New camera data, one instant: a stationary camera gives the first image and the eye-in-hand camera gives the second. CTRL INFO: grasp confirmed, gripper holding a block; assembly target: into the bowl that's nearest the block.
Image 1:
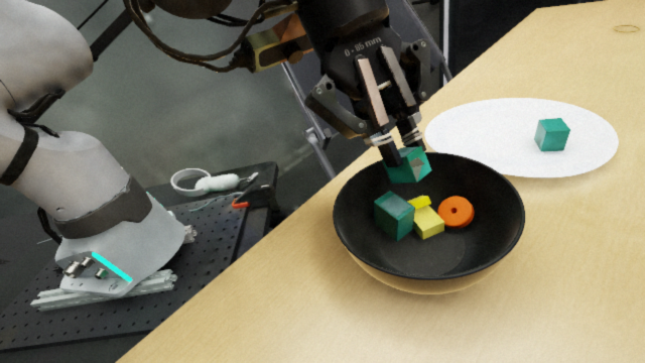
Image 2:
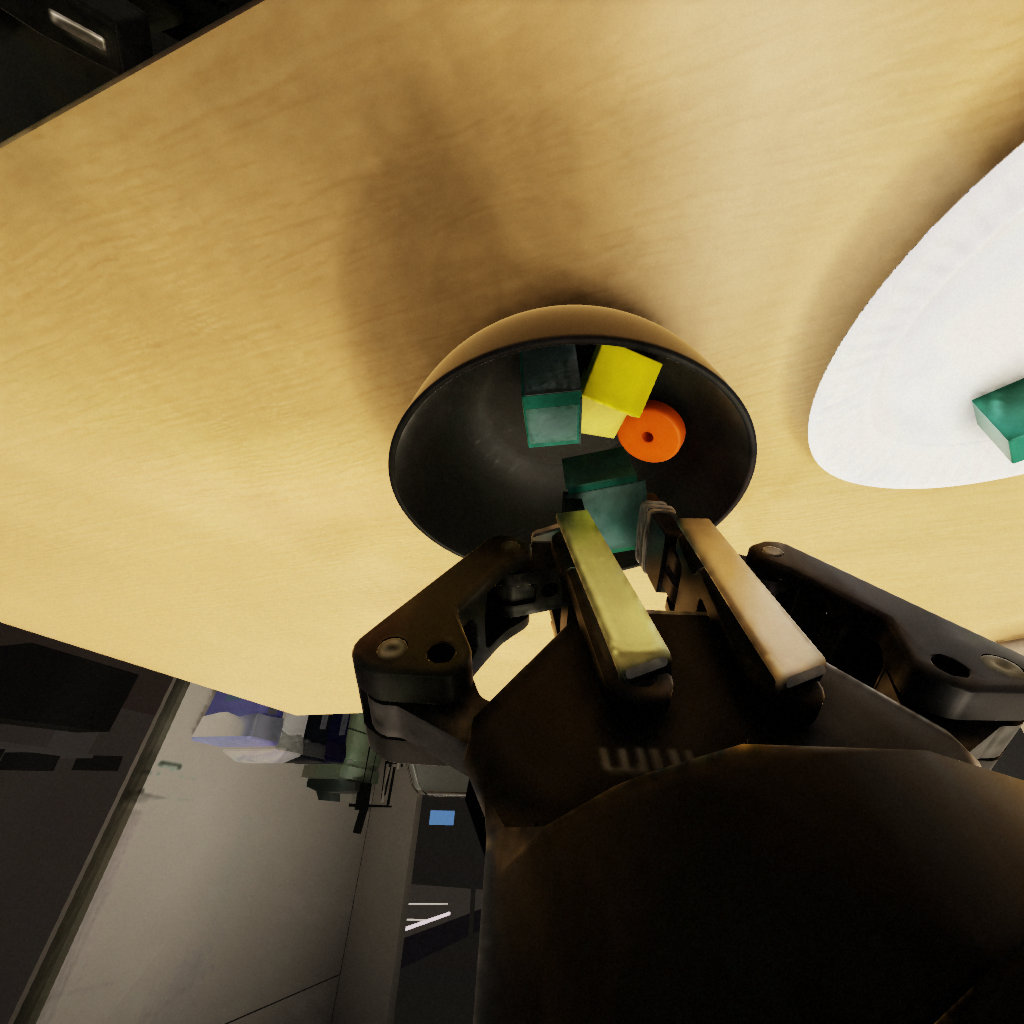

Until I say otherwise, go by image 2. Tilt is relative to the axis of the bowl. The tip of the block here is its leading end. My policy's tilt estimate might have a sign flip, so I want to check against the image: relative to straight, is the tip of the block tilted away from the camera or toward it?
The tip is tilted away from the camera.
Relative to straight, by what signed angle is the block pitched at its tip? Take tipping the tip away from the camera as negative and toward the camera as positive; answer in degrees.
-24°
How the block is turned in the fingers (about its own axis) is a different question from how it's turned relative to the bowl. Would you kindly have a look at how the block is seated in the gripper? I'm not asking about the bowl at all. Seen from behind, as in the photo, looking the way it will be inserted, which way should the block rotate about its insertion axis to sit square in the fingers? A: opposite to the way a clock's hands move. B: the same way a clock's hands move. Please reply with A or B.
B
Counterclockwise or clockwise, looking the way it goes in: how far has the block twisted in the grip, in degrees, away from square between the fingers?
counterclockwise, 14 degrees
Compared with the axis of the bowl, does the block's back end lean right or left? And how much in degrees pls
Right, 3°
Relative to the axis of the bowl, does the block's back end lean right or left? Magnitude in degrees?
Right, 3°
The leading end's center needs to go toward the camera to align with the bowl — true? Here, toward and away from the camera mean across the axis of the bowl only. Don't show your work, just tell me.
No
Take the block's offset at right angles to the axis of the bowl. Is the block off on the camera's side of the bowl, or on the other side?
the camera's side
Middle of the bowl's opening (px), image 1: (417, 200)
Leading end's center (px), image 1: (411, 177)
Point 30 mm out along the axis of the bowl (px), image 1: (416, 176)
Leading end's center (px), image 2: (597, 487)
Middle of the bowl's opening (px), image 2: (565, 496)
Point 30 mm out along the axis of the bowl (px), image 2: (568, 548)
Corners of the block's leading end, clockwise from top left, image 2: (561, 457), (623, 445), (631, 515), (574, 525)
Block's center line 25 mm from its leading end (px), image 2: (605, 515)
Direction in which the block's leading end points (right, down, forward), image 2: [0.05, -0.49, 0.87]
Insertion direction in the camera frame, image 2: [0.03, -0.81, 0.59]
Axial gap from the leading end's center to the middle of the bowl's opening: 1.10 cm
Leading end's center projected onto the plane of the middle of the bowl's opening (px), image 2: (595, 468)
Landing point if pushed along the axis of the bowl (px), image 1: (412, 185)
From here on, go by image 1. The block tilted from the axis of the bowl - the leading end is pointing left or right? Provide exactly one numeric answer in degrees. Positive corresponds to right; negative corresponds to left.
16
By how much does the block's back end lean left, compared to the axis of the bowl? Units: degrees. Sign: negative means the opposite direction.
16
